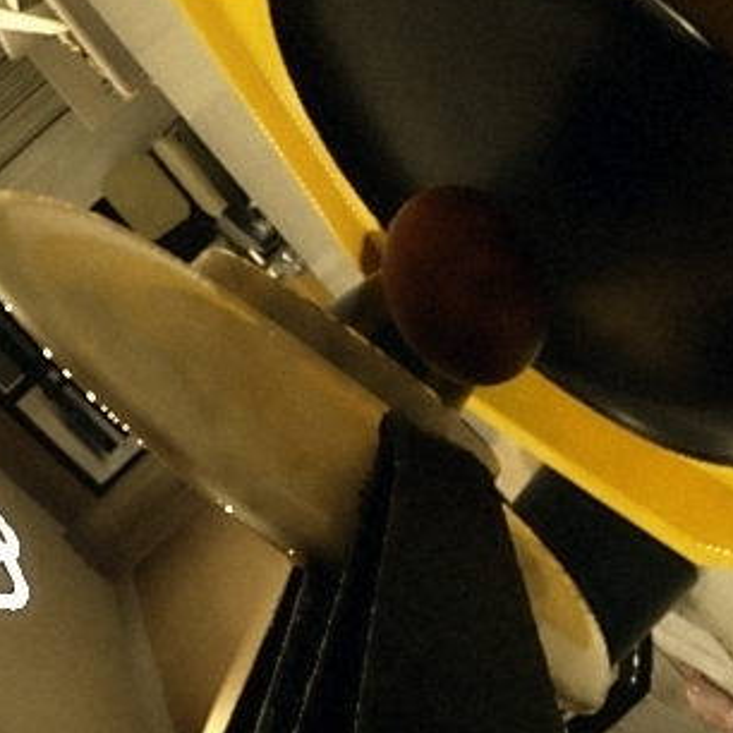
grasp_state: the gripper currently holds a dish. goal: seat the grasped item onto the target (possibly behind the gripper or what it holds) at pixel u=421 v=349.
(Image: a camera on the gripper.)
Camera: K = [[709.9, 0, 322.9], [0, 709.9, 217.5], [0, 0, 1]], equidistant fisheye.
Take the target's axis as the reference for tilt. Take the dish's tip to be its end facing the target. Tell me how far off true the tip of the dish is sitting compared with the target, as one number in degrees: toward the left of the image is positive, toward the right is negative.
7.8°
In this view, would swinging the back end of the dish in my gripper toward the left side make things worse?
No
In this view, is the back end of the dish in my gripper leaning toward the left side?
No
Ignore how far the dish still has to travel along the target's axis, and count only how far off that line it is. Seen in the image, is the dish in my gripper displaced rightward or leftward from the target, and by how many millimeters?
Leftward, 9.5 mm
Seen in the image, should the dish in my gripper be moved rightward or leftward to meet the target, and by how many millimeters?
Rightward, 9.5 mm
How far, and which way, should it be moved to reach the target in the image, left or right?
9.5 mm right
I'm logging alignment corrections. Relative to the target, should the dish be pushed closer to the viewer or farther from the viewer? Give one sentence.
It should be pushed farther from the viewer.
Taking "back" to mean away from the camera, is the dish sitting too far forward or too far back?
too far forward
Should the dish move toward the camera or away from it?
away
